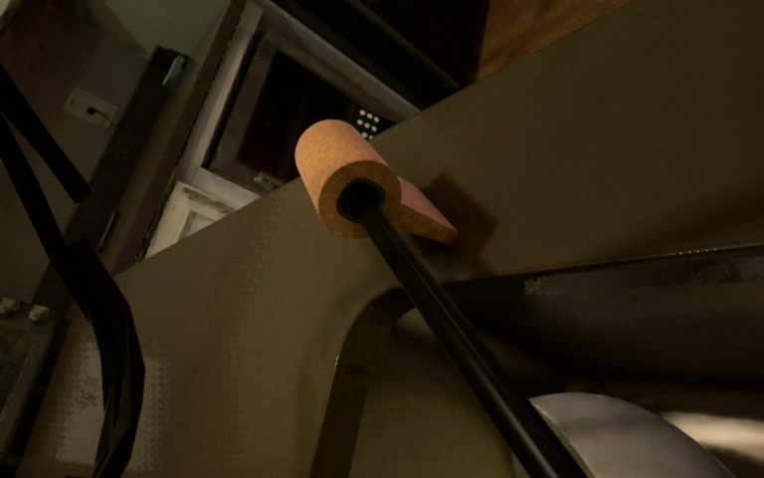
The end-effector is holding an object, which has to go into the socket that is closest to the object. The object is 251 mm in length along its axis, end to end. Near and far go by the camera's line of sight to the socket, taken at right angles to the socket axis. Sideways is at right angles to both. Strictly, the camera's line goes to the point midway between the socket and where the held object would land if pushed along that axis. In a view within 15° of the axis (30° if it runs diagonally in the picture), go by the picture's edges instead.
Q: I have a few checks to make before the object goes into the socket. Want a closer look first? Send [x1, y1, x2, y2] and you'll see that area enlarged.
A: [300, 140, 410, 250]
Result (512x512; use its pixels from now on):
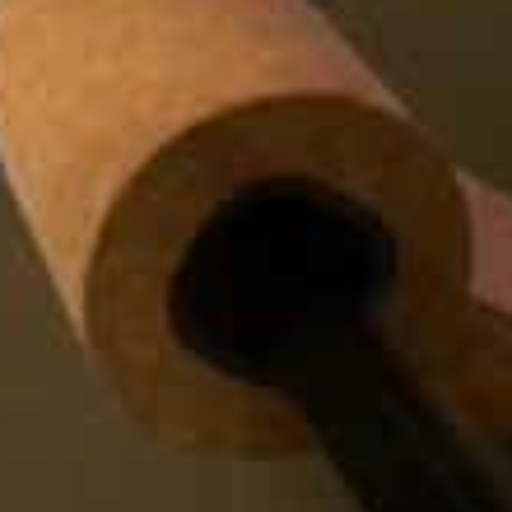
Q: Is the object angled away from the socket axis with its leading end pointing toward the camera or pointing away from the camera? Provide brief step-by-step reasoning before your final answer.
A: Leading end at (321, 344)
20 mm back along its center line: (430, 495)
If it were straight, that would be at (416, 492)
The difference has a component of 10.5 px away from the camera
At about 12.8 px/mm, that's 10.5 / 12.8 = 0.8 mm
Its tail end leans asin(0.8 / 20) = 2° that way, so its leading end points toward the camera
Answer: toward
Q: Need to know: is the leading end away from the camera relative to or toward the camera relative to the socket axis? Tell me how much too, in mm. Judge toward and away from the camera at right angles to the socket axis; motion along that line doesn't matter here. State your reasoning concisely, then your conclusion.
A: Leading end at (321, 344), socket at (283, 284)
Gap along the axis ≈ 3.4 mm
Pushed straight in, it lands at (306, 322)
Its miss has a component of 44.1 px away from the camera
Scale that way ≈ 12.21 px/mm
Offset = 44.1 / 12.21 = 3.6 mm
Answer: away, 3.6 mm
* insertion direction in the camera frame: [-0.32, -0.50, 0.81]
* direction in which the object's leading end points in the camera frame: [-0.36, -0.51, 0.78]
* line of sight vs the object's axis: 35°
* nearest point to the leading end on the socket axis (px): (297, 306)
